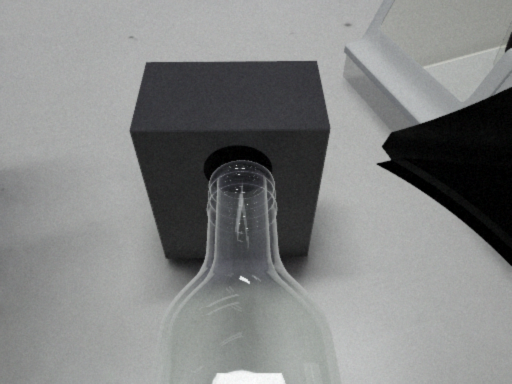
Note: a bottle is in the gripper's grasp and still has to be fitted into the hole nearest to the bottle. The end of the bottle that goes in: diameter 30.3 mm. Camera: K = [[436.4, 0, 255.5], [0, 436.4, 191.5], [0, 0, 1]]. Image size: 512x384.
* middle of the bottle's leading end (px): (241, 181)
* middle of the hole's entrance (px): (238, 170)
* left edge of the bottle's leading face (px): (209, 181)
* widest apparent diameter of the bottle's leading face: 64 px
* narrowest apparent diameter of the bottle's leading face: 43 px
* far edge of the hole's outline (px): (238, 192)
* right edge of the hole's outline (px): (272, 170)
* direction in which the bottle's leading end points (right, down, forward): [-0.03, -0.75, 0.66]
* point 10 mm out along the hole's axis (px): (237, 187)
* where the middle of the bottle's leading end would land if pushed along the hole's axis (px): (241, 177)
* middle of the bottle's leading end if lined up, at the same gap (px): (238, 174)
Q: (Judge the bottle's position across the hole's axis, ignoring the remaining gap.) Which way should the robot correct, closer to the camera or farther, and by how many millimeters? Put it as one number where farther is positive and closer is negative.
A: -4.6 mm
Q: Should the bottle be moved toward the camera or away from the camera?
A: toward the camera
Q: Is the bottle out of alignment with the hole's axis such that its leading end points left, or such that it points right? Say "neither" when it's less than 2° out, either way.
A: neither
